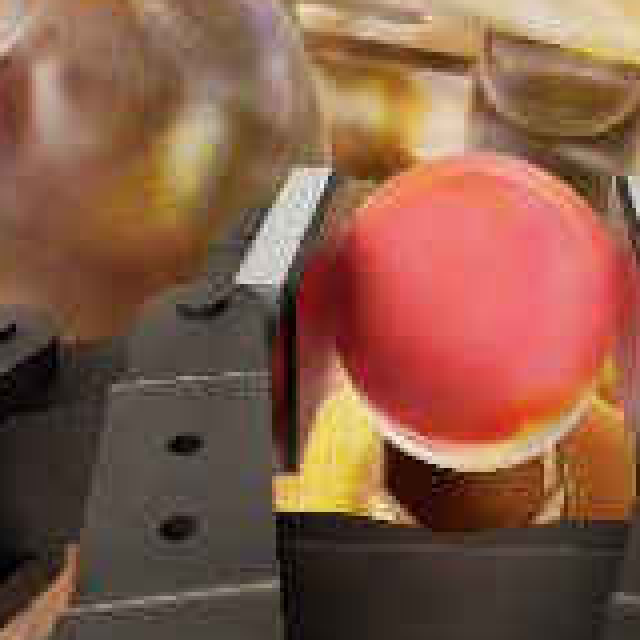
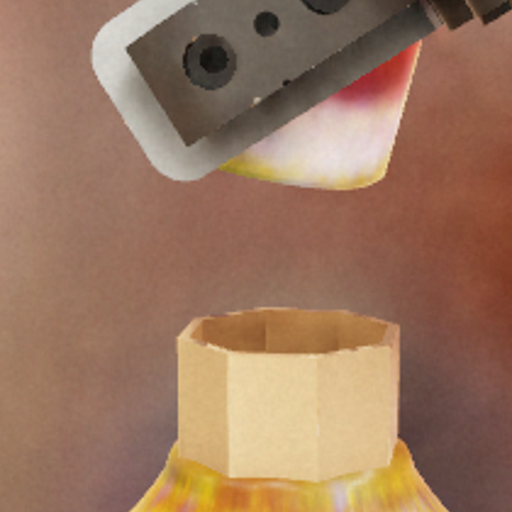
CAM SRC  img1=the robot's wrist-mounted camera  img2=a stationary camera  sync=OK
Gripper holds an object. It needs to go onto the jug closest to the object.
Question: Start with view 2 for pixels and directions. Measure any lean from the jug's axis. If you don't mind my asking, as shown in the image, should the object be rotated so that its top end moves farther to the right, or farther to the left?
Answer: Its top end should move 14° farther to the left.
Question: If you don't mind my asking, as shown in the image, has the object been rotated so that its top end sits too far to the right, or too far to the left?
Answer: Its top end sits 14° too far to the right.
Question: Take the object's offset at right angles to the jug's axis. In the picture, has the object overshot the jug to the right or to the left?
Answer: It has overshot to the left.
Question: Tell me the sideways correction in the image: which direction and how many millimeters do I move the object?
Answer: Right, 5 mm
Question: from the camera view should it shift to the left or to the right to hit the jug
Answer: to the right
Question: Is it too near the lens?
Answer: No
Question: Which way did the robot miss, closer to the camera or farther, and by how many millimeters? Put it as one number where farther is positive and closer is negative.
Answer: +1 mm
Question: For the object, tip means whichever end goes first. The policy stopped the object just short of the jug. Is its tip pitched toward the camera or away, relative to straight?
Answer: Its tip is pitched away from the camera.
